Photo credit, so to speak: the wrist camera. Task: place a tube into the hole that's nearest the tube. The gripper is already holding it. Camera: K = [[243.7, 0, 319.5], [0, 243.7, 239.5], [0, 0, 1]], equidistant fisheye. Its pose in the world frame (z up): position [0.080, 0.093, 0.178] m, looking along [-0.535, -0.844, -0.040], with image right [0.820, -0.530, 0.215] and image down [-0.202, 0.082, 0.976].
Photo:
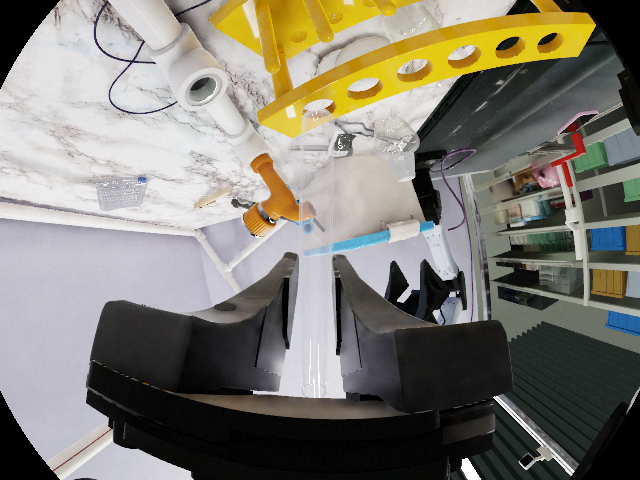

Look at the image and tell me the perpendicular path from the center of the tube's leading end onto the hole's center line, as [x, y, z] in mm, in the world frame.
[-3.4, -8.5, 0.0]
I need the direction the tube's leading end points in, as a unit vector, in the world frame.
[0.31, 0.07, -0.95]
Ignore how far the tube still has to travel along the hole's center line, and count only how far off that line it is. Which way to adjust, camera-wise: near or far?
Far.
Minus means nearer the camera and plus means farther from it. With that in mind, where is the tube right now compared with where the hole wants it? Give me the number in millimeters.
-9 mm
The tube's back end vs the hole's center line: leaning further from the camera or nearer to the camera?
Further
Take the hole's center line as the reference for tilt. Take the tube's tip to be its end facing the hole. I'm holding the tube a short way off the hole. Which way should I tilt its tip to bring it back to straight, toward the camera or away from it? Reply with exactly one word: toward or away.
away
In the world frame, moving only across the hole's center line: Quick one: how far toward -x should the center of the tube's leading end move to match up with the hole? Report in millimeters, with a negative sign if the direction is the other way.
3
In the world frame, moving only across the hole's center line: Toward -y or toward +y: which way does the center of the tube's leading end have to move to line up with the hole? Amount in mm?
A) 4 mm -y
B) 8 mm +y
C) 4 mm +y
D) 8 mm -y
D
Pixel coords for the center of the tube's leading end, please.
(318, 108)
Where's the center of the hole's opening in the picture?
(319, 109)
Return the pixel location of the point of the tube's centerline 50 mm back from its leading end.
(316, 190)
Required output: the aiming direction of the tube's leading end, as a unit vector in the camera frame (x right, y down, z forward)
[0.02, -0.98, -0.19]
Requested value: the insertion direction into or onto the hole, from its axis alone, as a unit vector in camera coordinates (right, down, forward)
[-0.21, -0.98, 0.04]
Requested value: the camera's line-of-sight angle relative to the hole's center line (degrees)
58 degrees
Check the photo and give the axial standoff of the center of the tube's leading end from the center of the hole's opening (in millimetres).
5 mm
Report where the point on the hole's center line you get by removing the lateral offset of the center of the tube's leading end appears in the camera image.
(320, 115)
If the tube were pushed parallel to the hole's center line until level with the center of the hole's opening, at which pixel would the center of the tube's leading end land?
(316, 102)
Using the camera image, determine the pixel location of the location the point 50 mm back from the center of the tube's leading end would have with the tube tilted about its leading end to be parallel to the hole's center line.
(338, 186)
